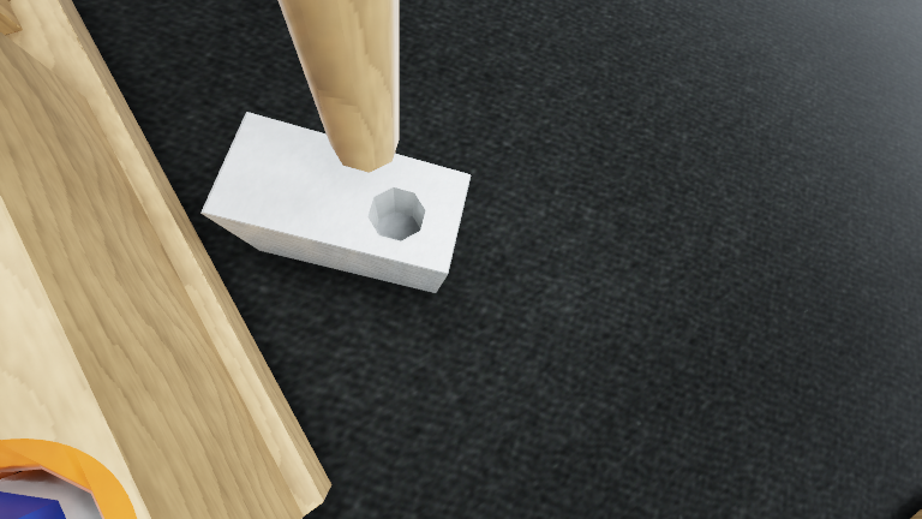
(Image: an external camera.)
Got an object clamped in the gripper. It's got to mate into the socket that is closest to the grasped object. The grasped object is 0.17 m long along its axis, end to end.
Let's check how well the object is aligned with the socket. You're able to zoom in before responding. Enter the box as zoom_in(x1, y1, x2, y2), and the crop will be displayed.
zoom_in(210, 0, 570, 360)
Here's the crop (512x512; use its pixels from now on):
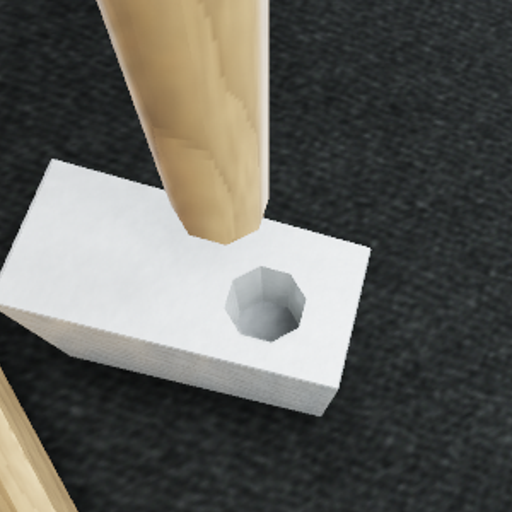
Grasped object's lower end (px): (220, 204)
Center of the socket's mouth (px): (265, 303)
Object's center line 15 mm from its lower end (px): (204, 110)
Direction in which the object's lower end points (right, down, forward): [-0.17, 0.21, 0.96]
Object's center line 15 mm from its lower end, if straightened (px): (201, 107)
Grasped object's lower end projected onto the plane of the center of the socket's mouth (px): (238, 293)
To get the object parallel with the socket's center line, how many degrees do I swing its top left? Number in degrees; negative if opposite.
1
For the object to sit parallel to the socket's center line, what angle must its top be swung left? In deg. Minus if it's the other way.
1
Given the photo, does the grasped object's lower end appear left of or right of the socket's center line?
Left
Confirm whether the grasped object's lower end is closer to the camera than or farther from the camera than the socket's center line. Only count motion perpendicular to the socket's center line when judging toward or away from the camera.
Farther
